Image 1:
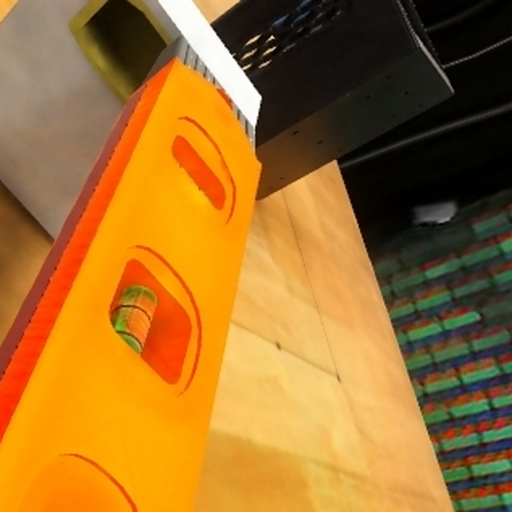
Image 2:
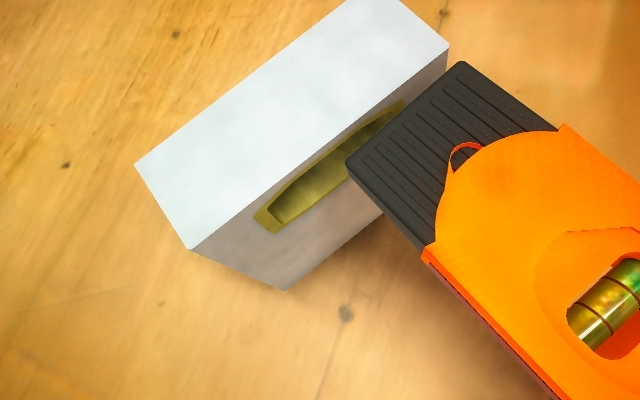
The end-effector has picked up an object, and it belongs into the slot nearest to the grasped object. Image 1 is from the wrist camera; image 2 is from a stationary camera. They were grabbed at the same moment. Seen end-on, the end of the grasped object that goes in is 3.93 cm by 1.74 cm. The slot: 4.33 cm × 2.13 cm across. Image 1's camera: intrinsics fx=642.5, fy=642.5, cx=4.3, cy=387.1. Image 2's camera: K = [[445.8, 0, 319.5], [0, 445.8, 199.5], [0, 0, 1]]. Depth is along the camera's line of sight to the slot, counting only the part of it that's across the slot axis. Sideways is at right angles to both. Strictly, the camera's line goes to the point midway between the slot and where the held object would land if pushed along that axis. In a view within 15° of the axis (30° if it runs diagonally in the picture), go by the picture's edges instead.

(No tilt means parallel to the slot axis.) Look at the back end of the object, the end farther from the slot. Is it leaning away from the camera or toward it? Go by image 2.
Away
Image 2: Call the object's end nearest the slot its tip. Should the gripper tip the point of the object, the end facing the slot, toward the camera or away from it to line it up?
Away from it
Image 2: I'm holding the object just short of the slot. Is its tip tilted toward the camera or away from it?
Toward the camera.
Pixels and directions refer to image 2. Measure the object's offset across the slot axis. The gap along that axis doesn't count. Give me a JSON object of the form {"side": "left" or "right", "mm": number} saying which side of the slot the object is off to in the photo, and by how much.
{"side": "right", "mm": 22.9}
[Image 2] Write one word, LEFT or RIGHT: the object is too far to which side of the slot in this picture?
RIGHT
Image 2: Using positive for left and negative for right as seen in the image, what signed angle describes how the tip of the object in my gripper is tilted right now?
2°
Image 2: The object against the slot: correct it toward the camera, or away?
away
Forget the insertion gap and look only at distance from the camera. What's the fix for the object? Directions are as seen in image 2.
Move it away from the camera.
